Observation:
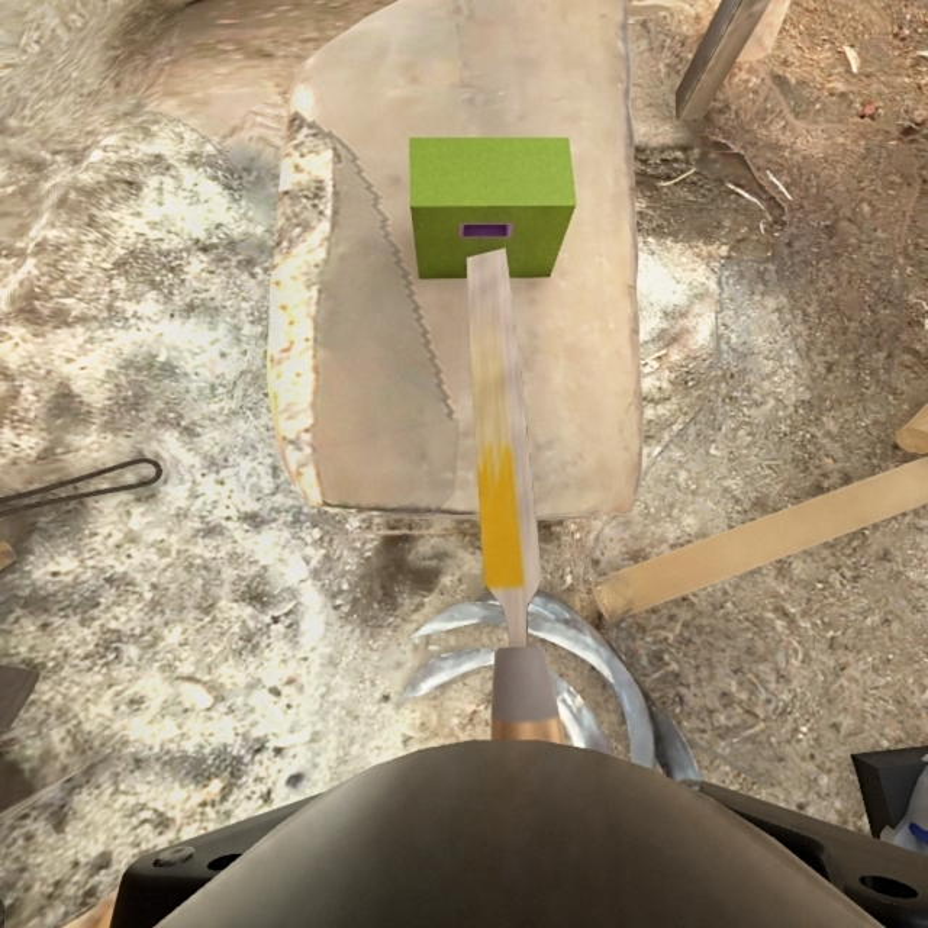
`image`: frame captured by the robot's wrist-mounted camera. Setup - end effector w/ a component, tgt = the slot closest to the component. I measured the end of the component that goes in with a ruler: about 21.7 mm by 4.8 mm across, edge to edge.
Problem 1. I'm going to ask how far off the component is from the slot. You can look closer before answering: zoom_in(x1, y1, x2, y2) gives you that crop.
zoom_in(310, 150, 620, 460)
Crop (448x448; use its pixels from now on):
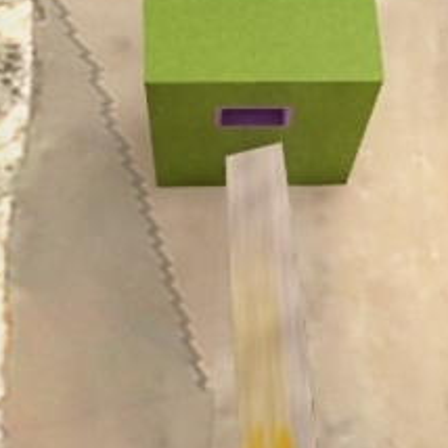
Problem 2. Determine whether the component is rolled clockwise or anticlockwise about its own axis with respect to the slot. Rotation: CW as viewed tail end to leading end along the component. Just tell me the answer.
anticlockwise
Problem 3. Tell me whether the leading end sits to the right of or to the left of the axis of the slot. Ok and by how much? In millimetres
0.5 mm left
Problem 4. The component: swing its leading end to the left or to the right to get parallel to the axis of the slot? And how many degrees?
1° right
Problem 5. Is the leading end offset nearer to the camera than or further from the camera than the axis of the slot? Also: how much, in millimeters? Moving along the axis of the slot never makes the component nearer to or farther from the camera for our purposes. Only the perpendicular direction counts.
8.2 mm nearer
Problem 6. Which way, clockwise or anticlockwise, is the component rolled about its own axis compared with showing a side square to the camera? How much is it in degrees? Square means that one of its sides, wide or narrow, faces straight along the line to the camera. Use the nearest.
8° anticlockwise
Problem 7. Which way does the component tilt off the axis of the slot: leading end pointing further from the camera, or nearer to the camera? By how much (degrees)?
10° further
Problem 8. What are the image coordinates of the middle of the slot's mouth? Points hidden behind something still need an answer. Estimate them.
(253, 117)
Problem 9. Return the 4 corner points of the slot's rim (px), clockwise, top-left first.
(221, 109), (287, 108), (284, 125), (220, 126)
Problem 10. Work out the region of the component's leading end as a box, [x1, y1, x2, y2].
[225, 141, 283, 166]
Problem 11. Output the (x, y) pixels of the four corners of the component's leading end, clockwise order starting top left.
(225, 156), (281, 141), (283, 152), (228, 166)
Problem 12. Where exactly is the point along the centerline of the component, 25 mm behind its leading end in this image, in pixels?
(258, 206)
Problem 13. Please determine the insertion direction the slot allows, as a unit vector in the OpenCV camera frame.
[-0.04, -0.98, 0.21]
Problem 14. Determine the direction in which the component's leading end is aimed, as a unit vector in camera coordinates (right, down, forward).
[-0.04, -0.93, 0.37]
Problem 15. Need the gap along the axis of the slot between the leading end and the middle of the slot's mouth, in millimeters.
23.1
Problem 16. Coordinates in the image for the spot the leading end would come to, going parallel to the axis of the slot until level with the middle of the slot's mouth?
(251, 101)
